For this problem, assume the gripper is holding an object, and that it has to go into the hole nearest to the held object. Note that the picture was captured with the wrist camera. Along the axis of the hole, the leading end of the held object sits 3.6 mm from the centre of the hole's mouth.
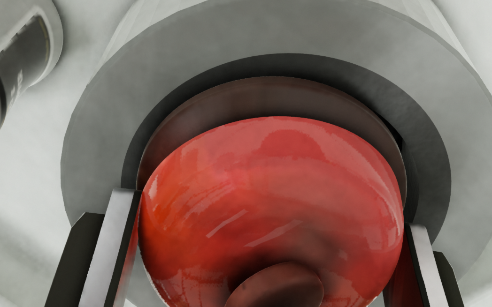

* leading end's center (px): (272, 190)
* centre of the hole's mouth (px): (287, 202)
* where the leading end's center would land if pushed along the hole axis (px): (272, 182)
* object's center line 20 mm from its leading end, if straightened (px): (272, 239)
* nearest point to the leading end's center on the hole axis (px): (287, 210)

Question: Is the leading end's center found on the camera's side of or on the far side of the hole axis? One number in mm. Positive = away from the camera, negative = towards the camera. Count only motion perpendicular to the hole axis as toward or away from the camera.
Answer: -7.0

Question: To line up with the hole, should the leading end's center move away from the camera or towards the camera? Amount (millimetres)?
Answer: 7.0 mm away

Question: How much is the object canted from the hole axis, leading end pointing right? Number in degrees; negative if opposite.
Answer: 0

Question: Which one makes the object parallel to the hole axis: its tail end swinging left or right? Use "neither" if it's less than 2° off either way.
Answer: neither

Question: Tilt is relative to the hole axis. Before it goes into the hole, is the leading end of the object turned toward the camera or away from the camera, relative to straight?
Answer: toward

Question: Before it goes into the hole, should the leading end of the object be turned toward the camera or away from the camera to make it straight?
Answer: away
